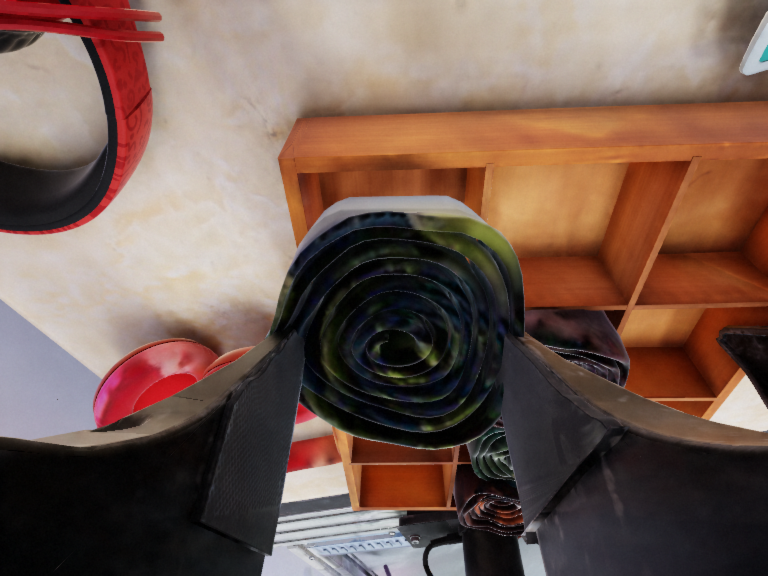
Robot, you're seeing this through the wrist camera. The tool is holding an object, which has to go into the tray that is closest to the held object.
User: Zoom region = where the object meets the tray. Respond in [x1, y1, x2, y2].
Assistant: [200, 130, 600, 530]
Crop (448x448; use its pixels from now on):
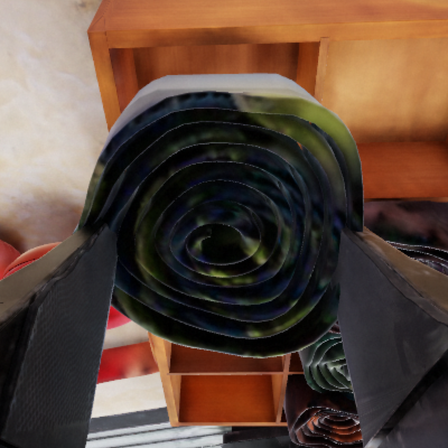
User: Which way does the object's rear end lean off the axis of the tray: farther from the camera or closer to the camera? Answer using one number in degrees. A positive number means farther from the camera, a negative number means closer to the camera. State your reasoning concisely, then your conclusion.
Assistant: If it were straight, the object would be seen about 40° from end-on
It's seen about 19° from end-on
Its rear end leans 40 - 19 = 21° closer to the camera, so its leading end points farther from the camera
=> -21
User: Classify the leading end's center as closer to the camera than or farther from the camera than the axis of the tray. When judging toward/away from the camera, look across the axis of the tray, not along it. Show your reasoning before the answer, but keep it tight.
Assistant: Leading end at (221, 170), tray at (216, 132)
Gap along the axis ≈ 21.2 mm
Pushed straight in, it lands at (221, 140)
Its miss has a component of 7.3 px farther from the camera
Scale that way ≈ 1.87 px/mm
Offset = 7.3 / 1.87 = 3.9 mm
=> Farther
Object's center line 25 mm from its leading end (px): (220, 194)
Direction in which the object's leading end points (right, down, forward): [0.04, -0.34, 0.94]
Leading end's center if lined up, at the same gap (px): (216, 163)
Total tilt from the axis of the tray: 20°
